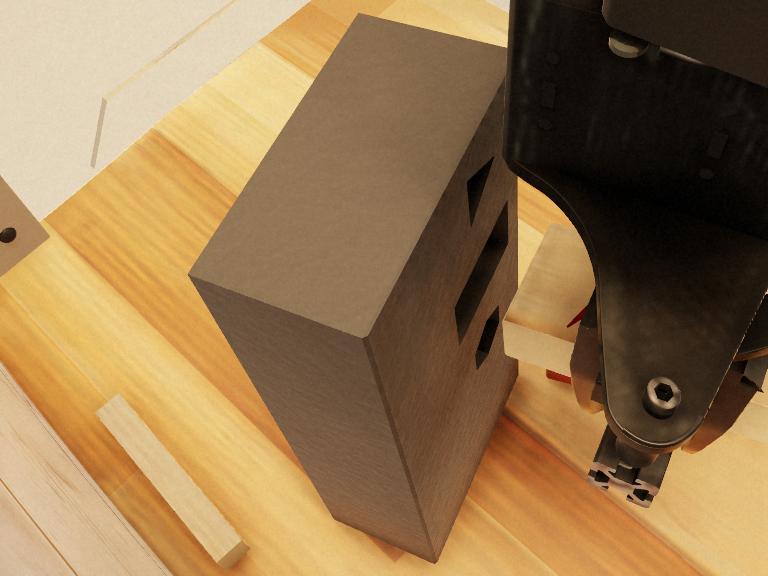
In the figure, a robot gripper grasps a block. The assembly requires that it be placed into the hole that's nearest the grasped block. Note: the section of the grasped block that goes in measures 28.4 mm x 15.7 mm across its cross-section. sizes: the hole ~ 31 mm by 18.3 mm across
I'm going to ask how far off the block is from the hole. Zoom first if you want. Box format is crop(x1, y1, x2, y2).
crop(410, 150, 640, 380)
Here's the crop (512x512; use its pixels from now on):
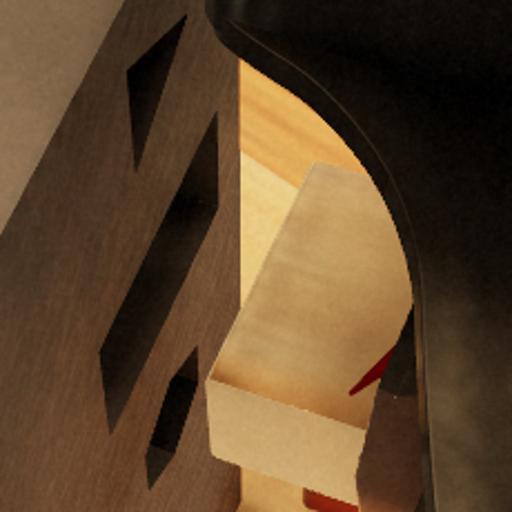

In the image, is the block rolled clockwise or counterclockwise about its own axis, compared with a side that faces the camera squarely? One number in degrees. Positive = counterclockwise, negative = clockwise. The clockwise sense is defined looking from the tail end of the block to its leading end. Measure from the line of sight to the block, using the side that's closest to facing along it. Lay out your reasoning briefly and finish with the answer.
Across its leading end, its midline runs from (204, 417) to (309, 202)
Square to the camera, that would run from (217, 438) to (300, 174)
So it's rolled about 31° clockwise
Final answer: -31

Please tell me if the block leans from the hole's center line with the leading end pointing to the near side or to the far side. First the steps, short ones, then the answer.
If it were straight, the block would be seen about 80° from end-on
It's seen about 76° from end-on
Its tail end leans 80 - 76 = 4° to the near side, so its leading end points to the far side
Final answer: Far side

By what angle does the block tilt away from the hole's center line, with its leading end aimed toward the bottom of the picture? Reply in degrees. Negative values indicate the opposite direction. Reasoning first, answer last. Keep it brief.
Leading end at (258, 306)
10 mm back along its center line: (352, 336)
If it were straight, that would be at (353, 337)
The difference has a component of 1.3 px toward the top of the picture
At about 10.0 px/mm, that's 1.3 / 10.0 = 0.1 mm
Its tail end leans asin(0.1 / 10) = 1° that way, so its leading end points toward the bottom of the picture
Final answer: 1

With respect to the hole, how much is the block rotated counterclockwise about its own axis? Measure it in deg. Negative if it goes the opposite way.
-2
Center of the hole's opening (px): (163, 274)
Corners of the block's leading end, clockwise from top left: (308, 157), (311, 245), (209, 456), (199, 376)
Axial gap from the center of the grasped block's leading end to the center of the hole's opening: 10.5 mm
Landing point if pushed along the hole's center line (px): (162, 275)
